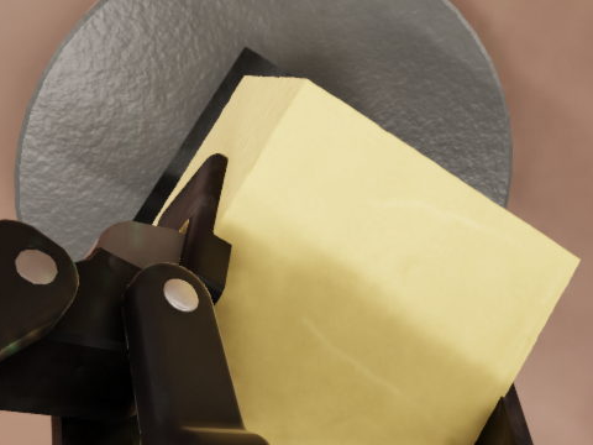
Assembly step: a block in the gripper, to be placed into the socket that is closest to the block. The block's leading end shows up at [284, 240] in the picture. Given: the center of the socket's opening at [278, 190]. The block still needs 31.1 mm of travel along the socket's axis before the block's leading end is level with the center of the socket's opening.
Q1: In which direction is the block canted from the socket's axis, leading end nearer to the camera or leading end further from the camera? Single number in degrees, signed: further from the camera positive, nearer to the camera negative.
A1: 10
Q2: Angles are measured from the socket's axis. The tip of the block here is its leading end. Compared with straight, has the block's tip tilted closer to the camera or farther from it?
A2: Farther from the camera.
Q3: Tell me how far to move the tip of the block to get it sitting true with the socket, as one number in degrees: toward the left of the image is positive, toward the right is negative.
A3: -8°
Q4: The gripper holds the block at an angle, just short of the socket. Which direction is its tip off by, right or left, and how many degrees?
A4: Left, 8 degrees
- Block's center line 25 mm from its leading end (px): [311, 267]
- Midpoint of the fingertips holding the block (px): [329, 255]
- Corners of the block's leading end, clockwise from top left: [244, 74], [438, 198], [323, 399], [112, 286]
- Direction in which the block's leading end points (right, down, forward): [-0.24, -0.02, 0.97]
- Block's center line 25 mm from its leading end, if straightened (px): [303, 292]
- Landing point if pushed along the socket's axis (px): [267, 192]
